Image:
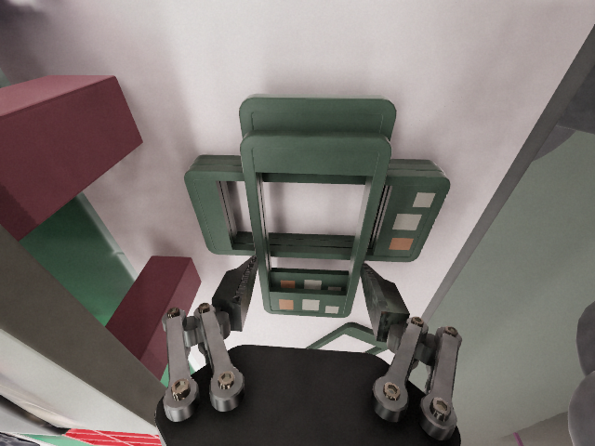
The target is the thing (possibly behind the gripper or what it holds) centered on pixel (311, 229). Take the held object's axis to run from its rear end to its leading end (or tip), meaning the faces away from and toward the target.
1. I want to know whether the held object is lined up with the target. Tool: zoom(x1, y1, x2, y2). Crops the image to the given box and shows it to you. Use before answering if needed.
zoom(120, 0, 490, 370)
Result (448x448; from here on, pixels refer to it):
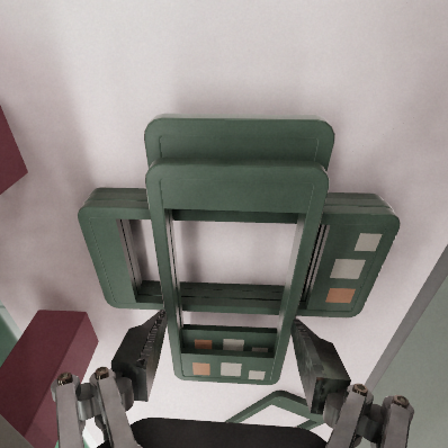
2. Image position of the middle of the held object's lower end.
[230, 298]
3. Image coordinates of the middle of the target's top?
[232, 278]
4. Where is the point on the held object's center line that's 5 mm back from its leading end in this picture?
[229, 304]
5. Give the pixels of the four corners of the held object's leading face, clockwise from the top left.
[145, 156], [331, 161], [277, 377], [176, 372]
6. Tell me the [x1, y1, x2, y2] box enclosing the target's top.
[138, 116, 342, 364]
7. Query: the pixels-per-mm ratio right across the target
1.8
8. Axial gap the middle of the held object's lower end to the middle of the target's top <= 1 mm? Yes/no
yes
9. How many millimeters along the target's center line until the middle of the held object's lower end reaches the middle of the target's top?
1 mm
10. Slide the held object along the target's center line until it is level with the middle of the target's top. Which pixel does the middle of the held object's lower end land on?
[230, 297]
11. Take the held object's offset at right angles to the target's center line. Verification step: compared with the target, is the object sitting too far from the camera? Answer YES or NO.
YES
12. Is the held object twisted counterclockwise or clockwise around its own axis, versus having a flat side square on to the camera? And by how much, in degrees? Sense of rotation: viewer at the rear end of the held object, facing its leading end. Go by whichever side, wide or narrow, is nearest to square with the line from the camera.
1° clockwise
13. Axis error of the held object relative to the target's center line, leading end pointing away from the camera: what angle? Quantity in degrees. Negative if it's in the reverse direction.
0
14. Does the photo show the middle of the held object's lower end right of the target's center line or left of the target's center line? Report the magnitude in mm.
1 mm left
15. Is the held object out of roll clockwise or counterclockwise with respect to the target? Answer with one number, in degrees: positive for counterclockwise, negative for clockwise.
0
